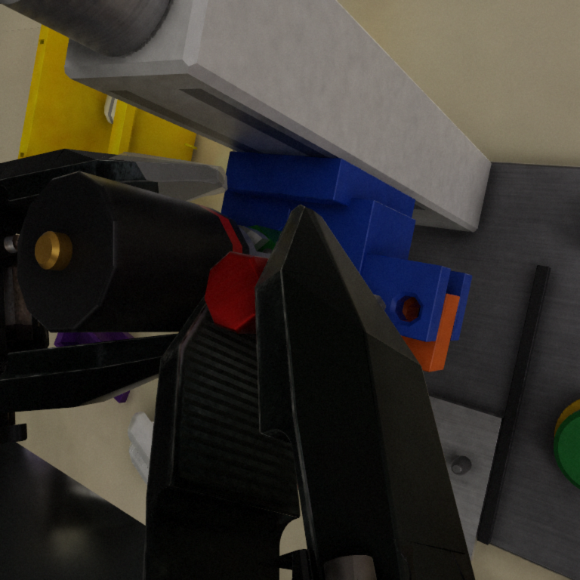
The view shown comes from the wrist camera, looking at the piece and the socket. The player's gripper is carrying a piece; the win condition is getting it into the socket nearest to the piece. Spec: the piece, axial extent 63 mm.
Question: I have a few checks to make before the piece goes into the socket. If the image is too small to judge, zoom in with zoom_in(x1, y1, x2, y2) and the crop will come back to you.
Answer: zoom_in(350, 240, 460, 350)
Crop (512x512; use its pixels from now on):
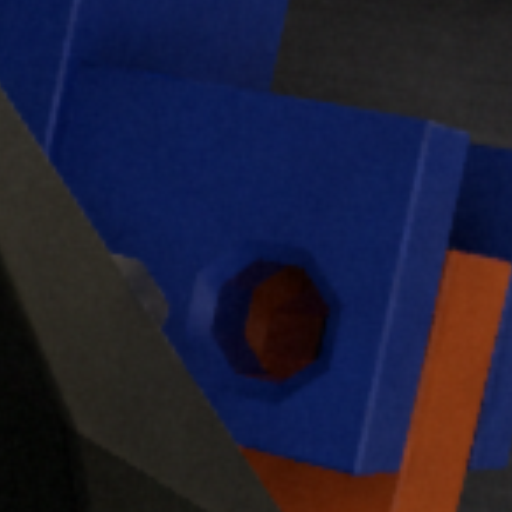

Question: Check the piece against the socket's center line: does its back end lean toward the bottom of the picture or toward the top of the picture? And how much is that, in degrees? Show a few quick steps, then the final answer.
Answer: Leading end at (150, 309)
10 mm back along its center line: (71, 301)
If it were straight, that would be at (79, 302)
The difference has a component of 0.2 px toward the top of the picture
At about 17.39 px/mm, that's 0.2 / 17.39 = 0.0 mm
Its back end leans asin(0.0 / 10) = 0° that way
Answer: 0°

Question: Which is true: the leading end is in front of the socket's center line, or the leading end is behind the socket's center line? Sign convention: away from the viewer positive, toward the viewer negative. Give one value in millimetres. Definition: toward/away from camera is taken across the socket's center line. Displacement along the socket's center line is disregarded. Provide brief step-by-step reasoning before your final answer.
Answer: Leading end at (150, 309), socket at (262, 320)
Gap along the axis ≈ 7.4 mm
Pushed straight in, it lands at (198, 314)
Its miss has a component of 64.5 px away from the viewer
Scale that way ≈ 14.96 px/mm
Offset = 64.5 / 14.96 = 4.3 mm
Answer: 4.3

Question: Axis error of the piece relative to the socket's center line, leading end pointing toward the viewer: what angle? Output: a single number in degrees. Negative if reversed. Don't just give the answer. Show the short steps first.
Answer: Leading end at (150, 309)
10 mm back along its center line: (71, 301)
If it were straight, that would be at (79, 302)
The difference has a component of 8.6 px away from the viewer
At about 15.71 px/mm, that's 8.6 / 15.71 = 0.5 mm
Its back end leans asin(0.5 / 10) = 3° that way, so its leading end points toward the viewer
Answer: 3

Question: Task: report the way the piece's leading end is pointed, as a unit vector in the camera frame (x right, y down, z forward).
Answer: [0.60, 0.07, 0.80]

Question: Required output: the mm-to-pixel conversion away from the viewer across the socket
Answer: 15.2

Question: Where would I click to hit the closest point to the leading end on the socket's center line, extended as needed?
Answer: (216, 315)
